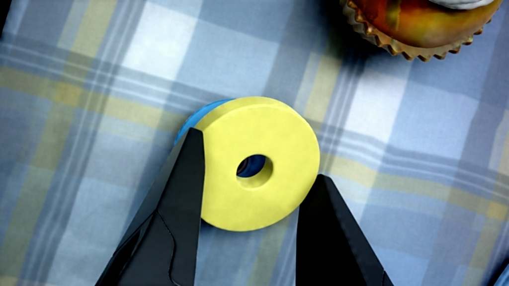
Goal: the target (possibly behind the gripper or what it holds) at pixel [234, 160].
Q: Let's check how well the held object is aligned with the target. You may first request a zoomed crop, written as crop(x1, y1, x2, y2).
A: crop(110, 50, 340, 280)
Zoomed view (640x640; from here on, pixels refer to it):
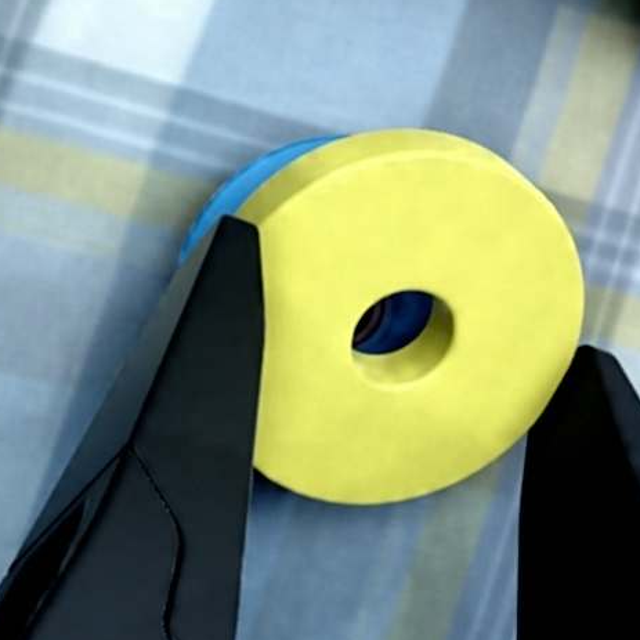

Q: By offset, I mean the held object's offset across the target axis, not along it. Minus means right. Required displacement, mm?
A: 2.2 mm

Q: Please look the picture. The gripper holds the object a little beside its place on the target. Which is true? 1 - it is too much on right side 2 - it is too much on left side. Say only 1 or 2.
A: 1

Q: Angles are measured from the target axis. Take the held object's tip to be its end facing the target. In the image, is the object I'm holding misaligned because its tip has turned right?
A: No

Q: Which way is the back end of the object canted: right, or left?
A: It's canted right.

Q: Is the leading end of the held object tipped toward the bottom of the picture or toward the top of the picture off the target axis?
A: Up

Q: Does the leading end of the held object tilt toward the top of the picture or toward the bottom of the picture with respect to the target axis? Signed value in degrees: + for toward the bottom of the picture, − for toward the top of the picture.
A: -23

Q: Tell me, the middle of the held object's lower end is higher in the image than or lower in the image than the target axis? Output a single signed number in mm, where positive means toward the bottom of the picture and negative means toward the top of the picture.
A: -1.1

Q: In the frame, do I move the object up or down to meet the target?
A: down
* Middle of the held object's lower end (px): (382, 308)
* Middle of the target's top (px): (347, 308)
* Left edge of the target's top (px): (169, 310)
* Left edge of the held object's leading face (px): (192, 325)
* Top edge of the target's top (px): (347, 133)
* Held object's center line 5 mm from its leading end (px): (396, 328)
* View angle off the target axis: 8°
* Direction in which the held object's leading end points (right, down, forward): [-0.31, -0.41, 0.86]
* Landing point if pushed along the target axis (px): (364, 299)
